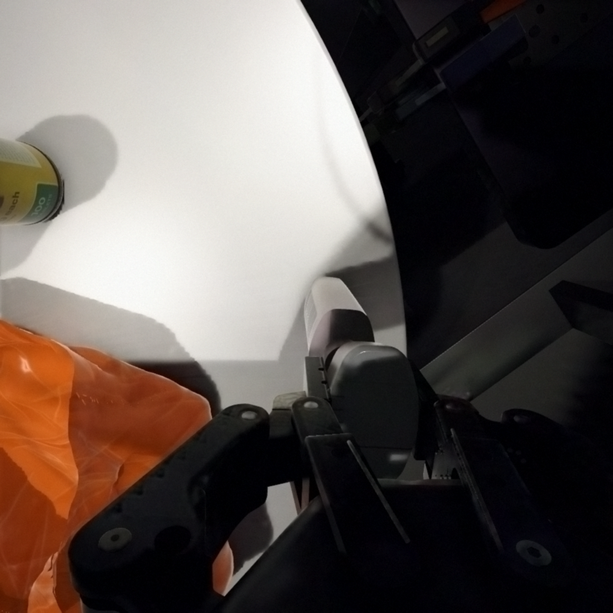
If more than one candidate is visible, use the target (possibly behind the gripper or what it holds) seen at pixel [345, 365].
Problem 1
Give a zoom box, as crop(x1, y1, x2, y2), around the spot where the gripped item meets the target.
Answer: crop(280, 290, 450, 460)
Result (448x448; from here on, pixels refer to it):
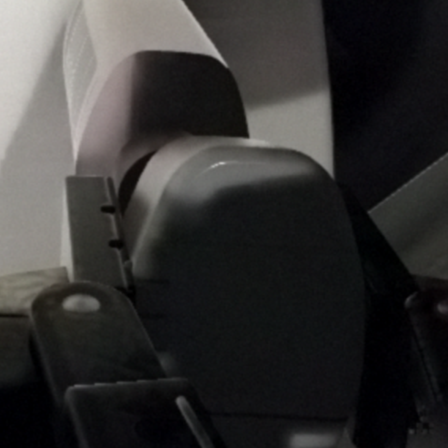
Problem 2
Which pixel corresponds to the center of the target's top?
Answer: (171, 199)
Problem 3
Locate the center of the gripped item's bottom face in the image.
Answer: (215, 295)
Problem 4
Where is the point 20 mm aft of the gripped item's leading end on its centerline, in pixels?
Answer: (246, 330)
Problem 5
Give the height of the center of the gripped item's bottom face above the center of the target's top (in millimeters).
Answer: 29 mm
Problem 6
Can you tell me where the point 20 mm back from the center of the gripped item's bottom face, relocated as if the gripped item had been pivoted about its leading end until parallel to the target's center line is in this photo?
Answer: (241, 367)
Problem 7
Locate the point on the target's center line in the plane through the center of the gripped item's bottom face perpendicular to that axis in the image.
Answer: (196, 274)
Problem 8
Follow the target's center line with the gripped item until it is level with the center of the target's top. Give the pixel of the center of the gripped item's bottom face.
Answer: (188, 217)
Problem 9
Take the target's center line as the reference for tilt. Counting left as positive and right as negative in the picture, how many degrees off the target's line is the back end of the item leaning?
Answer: -6°
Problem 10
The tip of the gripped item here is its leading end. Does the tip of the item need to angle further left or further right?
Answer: Further right
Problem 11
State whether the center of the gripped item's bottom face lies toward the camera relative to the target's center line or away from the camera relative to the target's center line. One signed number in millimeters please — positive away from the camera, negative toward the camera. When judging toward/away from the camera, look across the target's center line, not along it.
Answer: 4
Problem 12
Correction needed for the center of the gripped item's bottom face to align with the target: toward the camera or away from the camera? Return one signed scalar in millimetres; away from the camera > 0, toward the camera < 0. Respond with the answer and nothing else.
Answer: -4
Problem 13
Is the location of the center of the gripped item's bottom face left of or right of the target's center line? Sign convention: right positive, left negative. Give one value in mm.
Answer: 2
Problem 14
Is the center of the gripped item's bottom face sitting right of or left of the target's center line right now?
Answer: Right
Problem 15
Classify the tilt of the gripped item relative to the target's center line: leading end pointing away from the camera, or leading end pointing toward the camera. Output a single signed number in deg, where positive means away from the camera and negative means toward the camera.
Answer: 12
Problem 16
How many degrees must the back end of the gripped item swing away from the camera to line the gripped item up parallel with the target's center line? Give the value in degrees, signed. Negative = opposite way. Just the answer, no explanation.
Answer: 12
